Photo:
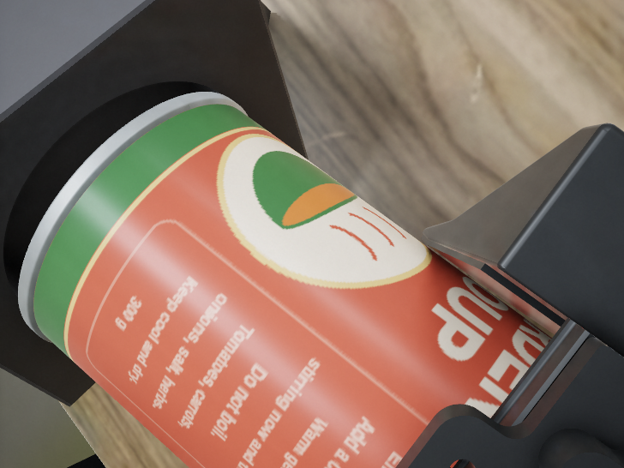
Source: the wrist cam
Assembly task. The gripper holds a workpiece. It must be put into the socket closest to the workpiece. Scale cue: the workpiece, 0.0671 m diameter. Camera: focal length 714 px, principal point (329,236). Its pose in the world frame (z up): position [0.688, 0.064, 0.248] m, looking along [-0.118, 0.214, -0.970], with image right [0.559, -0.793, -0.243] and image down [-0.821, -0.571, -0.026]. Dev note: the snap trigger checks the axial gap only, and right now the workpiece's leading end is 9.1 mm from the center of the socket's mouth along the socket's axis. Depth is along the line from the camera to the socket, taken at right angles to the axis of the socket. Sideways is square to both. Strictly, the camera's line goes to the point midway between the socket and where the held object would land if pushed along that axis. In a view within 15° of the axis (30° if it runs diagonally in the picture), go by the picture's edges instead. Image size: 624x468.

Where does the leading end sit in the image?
(144,218)
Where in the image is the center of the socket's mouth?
(139,208)
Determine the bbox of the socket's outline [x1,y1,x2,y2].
[4, 81, 245, 319]
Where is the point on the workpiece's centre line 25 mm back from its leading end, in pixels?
(225,284)
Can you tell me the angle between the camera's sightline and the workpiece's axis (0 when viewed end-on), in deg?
63°
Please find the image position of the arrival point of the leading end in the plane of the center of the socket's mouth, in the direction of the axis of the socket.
(121,197)
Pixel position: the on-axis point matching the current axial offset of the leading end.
(162,229)
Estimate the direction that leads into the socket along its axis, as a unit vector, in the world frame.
[0.02, 0.97, -0.22]
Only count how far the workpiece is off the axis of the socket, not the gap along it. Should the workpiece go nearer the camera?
No
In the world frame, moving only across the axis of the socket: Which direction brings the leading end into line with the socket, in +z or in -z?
-z
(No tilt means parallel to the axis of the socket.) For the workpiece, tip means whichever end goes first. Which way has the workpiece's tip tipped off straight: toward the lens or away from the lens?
Toward the lens, by 10°.
